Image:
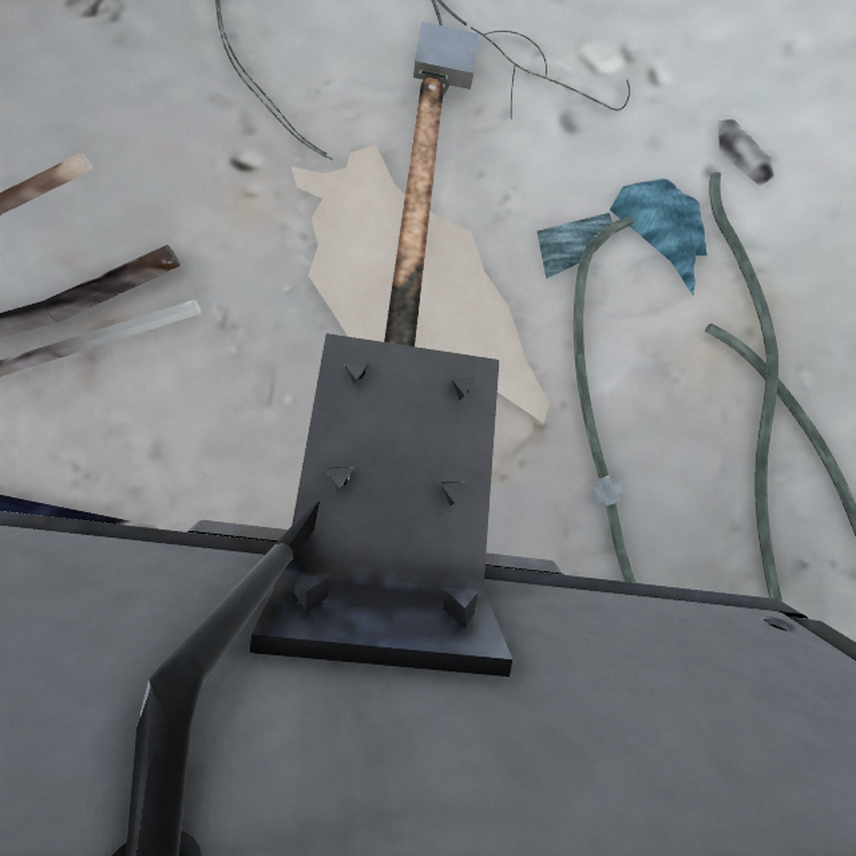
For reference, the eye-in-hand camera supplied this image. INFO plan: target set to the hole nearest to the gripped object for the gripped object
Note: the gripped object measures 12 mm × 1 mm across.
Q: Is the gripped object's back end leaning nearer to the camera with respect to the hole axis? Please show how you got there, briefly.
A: Leading end at (433, 79)
50 mm back along its center line: (425, 143)
If it were straight, that would be at (421, 154)
The difference has a component of 10.8 px nearer to the camera
At about 1.66 px/mm, that's 10.8 / 1.66 = 6.5 mm
Its back end leans asin(6.5 / 50) = 7° that way, so its leading end points further from the camera
So: yes
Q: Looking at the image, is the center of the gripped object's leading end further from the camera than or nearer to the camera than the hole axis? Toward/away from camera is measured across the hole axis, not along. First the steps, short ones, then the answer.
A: Leading end at (433, 79), hole at (433, 74)
Gap along the axis ≈ 1.3 mm
Pushed straight in, it lands at (433, 77)
Its miss has a component of 3.1 px further from the camera
Scale that way ≈ 1.81 px/mm
Offset = 3.1 / 1.81 = 1.7 mm
So: further
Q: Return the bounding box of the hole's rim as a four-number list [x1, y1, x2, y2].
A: [421, 70, 446, 78]
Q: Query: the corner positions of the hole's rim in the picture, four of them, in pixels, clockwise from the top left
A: (422, 70), (446, 75), (445, 78), (421, 73)
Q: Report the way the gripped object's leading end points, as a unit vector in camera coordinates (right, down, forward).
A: [0.08, -0.90, 0.43]
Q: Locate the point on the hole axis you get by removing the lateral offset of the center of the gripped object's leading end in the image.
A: (433, 76)
